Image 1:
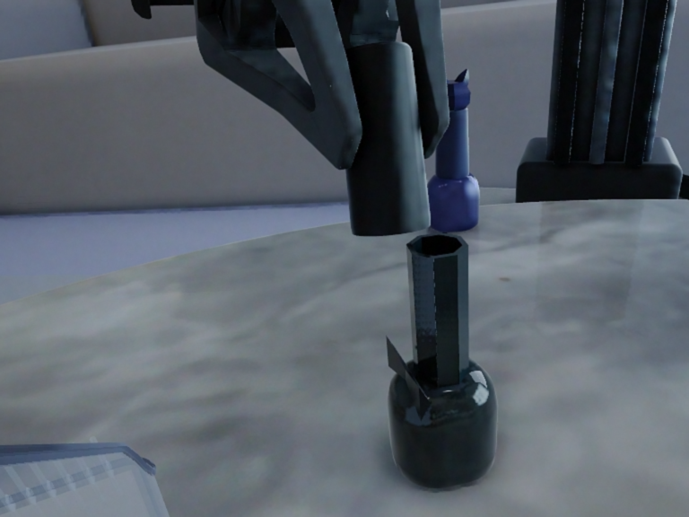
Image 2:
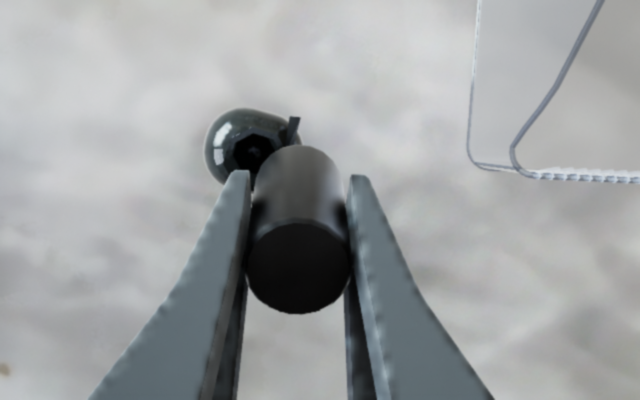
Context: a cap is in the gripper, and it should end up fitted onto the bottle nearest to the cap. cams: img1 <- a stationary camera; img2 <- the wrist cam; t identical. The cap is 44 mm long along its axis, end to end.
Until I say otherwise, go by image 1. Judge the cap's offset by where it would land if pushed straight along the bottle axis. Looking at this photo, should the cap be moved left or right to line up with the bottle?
It should be moved right.

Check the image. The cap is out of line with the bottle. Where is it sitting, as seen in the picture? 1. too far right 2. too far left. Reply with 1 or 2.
2

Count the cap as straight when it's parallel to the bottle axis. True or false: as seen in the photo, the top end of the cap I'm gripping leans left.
True

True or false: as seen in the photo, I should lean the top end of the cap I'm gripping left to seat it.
False

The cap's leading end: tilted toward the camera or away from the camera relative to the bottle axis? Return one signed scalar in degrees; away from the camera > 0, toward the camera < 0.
-14

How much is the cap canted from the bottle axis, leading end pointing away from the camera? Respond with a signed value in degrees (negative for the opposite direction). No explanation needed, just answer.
-14
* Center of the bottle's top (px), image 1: (436, 244)
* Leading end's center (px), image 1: (390, 228)
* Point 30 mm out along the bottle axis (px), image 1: (433, 129)
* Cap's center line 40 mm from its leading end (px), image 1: (374, 67)
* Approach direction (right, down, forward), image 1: [0.10, 0.89, 0.44]
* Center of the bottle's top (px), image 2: (256, 160)
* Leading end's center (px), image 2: (299, 186)
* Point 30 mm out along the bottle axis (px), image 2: (257, 167)
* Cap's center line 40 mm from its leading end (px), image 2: (298, 259)
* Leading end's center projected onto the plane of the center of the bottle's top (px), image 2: (297, 184)
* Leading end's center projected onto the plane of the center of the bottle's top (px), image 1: (391, 246)

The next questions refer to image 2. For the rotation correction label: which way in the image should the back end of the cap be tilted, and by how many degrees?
Right, 5°

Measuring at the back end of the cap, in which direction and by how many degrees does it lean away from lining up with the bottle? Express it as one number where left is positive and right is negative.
+5°
